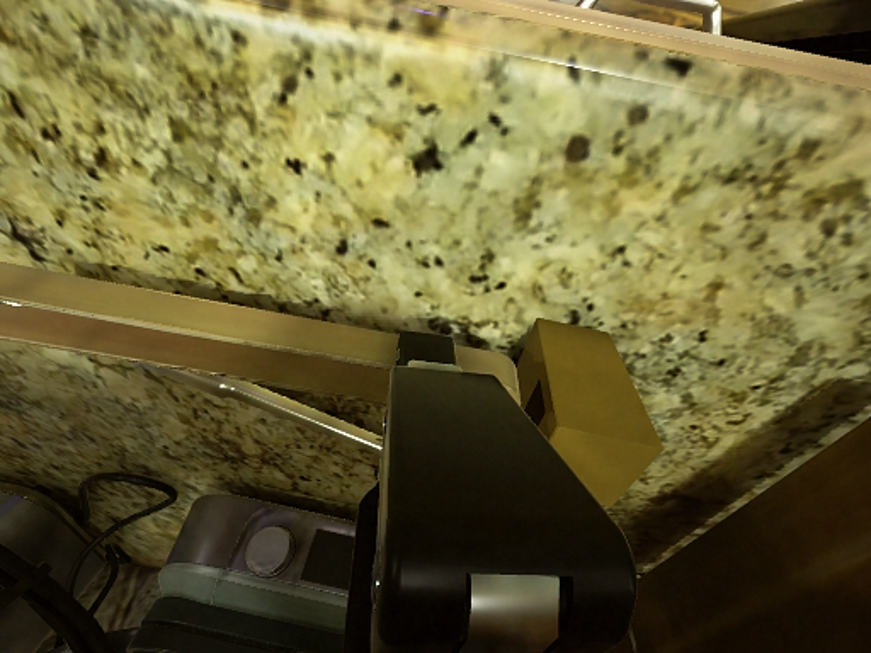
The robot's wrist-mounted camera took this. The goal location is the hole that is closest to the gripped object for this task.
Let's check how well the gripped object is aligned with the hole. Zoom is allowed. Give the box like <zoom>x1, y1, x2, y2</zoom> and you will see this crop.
<zoom>310, 250, 600, 540</zoom>
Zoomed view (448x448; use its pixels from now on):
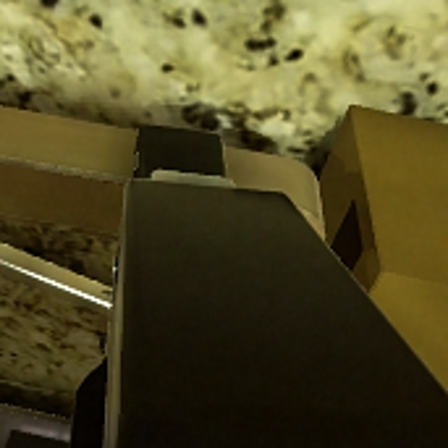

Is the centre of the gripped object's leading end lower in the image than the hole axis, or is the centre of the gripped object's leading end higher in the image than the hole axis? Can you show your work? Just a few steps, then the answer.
Leading end at (319, 219), hole at (342, 253)
Gap along the axis ≈ 8.7 mm
Pushed straight in, it lands at (351, 226)
Its miss has a component of 28.6 px up in the image
Scale that way ≈ 3.71 px/mm
Offset = 28.6 / 3.71 = 7.7 mm
Final answer: Higher
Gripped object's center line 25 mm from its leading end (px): (229, 203)
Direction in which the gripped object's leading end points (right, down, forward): [0.98, 0.18, 0.04]
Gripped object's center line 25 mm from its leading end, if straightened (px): (229, 200)
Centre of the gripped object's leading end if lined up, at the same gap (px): (311, 247)
